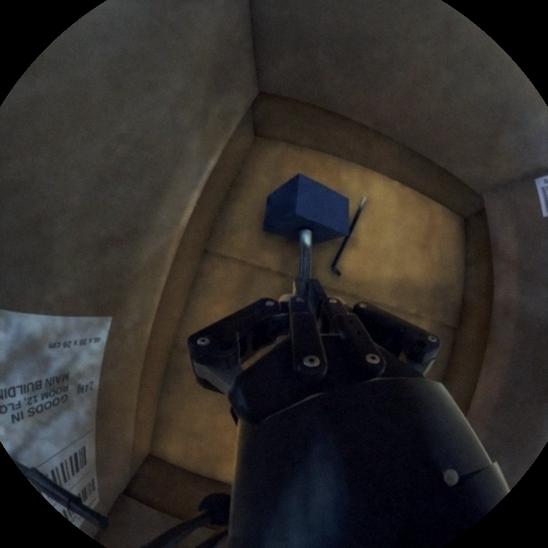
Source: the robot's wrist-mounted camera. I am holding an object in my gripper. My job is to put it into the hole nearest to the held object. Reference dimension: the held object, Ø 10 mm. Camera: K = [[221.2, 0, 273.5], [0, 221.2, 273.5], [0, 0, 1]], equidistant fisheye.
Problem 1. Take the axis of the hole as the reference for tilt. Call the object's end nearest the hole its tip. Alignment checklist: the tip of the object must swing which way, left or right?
right
